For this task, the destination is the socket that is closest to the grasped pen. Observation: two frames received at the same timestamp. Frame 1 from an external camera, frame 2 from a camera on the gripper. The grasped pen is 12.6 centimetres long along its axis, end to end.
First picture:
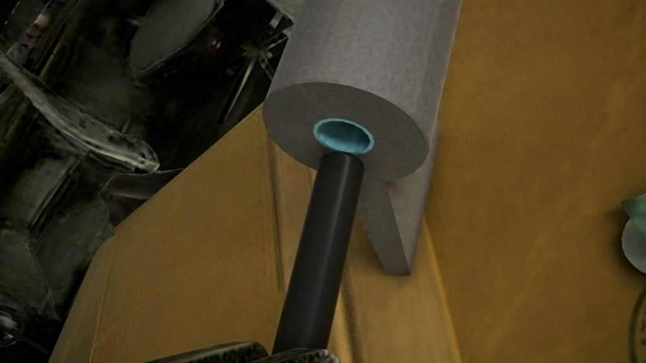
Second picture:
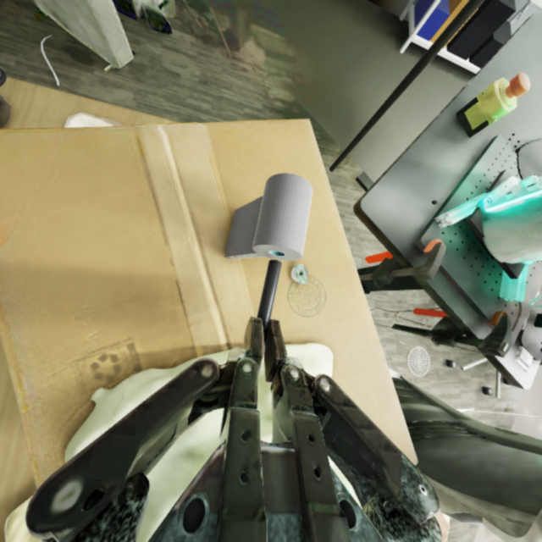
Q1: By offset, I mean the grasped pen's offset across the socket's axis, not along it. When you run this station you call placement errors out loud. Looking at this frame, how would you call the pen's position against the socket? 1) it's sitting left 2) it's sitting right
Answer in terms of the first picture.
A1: 2
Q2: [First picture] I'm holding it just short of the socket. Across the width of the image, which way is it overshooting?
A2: To the right.
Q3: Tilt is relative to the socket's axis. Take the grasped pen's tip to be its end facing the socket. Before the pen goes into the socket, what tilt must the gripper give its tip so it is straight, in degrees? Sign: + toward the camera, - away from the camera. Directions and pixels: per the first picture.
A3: -3°
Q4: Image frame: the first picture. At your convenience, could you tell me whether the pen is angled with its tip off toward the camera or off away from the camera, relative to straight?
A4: Toward
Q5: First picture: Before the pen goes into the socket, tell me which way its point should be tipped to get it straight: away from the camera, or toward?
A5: Away
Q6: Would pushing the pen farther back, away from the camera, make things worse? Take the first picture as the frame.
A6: Yes
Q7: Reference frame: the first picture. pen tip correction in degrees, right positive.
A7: 3
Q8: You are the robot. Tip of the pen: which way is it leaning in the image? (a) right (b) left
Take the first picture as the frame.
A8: b
